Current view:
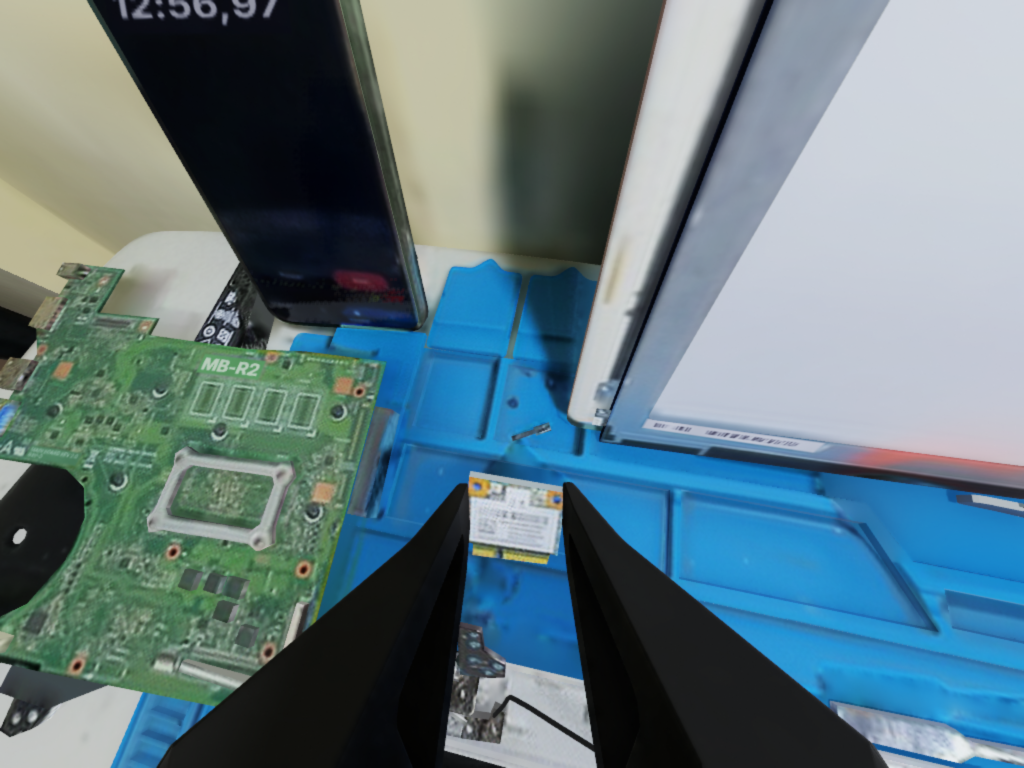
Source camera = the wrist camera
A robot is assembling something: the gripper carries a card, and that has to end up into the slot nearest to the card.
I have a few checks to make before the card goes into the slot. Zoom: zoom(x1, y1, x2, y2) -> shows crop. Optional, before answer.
zoom(330, 260, 820, 750)
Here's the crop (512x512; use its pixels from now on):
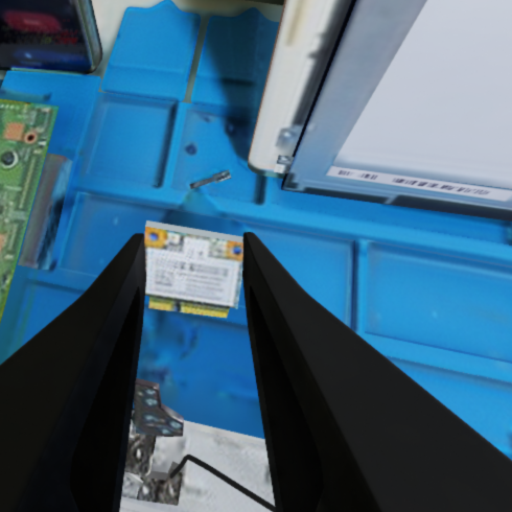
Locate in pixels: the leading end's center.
(192, 267)
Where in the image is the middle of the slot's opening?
(202, 254)
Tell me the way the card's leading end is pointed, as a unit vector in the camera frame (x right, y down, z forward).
[0.01, -0.27, 0.96]
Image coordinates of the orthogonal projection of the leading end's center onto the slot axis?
(199, 254)
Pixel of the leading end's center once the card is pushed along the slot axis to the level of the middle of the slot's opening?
(196, 266)
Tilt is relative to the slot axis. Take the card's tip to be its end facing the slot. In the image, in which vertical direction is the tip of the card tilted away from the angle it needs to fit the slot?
Up
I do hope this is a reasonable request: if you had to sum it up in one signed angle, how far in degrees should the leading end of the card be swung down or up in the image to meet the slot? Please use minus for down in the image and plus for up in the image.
-35°
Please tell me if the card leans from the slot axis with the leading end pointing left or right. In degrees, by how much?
Left, 3°
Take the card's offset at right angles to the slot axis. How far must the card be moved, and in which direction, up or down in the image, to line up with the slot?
4.0 mm up
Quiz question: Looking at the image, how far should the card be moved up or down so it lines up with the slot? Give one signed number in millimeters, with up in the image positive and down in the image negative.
+4.0 mm
